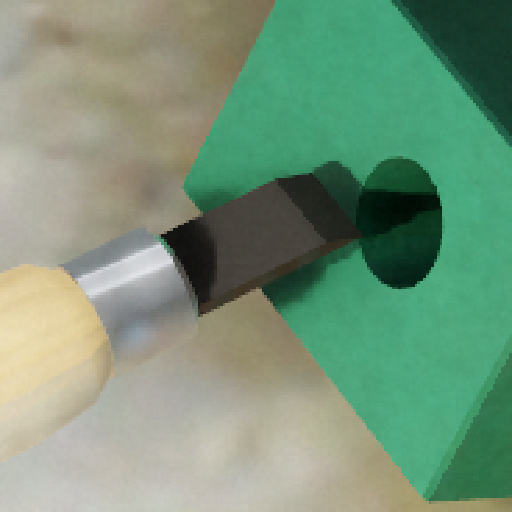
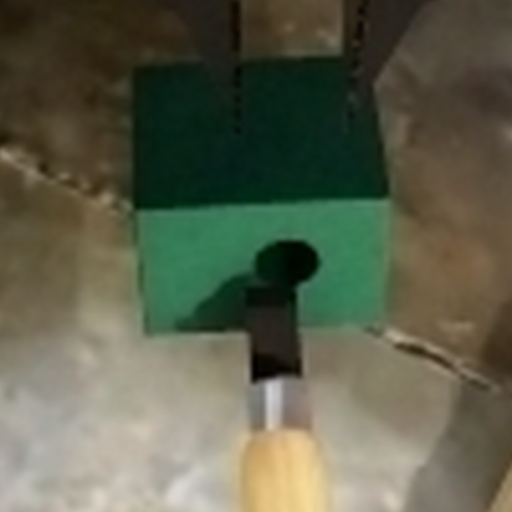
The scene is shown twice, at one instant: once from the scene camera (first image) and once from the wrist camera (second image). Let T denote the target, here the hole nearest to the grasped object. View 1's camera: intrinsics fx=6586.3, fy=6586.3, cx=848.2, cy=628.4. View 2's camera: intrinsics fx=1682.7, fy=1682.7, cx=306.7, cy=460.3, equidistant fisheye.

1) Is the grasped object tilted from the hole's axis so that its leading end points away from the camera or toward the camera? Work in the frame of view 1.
toward
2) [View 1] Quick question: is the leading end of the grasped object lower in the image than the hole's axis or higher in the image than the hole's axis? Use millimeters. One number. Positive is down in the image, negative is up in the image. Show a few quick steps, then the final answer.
Leading end at (338, 201), hole at (399, 222)
Gap along the axis ≈ 3.9 mm
Pushed straight in, it lands at (380, 200)
Its miss has a component of 22.8 px up in the image
Scale that way ≈ 14.22 px/mm
Offset = 22.8 / 14.22 = 1.6 mm
Final answer: -1.6
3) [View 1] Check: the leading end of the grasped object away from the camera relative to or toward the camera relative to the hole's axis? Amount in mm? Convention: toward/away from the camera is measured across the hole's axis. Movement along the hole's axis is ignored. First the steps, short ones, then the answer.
View 1: leading end at (338, 201), hole at (399, 222)
View 2: leading end at (269, 285), hole at (286, 263)
Let g be the gap along the axis, d the offset away from view 1's camera, and s the offset downward in view 1
s ≈ -1.6 mm
In view 1 it looks 4.3 mm out along the axis: 0.76 g + 0.65 d = 4.3
In view 2 it looks -2.6 mm across the axis (right is positive): -0.8 d + 0.6 s = -2.6
Solving: g = 3.9 mm, d = 2.0 mm
Final answer: away, 2.0 mm
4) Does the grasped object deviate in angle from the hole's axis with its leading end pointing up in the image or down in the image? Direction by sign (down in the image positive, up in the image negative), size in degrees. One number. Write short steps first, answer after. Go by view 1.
Leading end at (338, 201)
20 mm back along its center line: (91, 323)
If it were straight, that would be at (113, 204)
The difference has a component of 118.8 px down in the image
At about 14.6 px/mm, that's 118.8 / 14.6 = 8.1 mm
Its back end leans asin(8.1 / 20) = 24° that way, so its leading end points up in the image
Final answer: -24
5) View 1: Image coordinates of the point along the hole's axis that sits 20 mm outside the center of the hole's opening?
(177, 227)
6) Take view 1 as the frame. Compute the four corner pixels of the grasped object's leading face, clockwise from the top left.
(311, 166), (364, 230), (364, 235), (312, 172)
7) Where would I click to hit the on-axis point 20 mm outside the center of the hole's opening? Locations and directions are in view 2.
(297, 372)
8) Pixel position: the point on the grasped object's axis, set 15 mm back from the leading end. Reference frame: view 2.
(278, 393)
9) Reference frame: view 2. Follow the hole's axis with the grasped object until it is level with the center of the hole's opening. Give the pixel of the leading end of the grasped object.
(268, 265)
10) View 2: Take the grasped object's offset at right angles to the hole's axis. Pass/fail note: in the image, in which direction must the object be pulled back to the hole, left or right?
Right
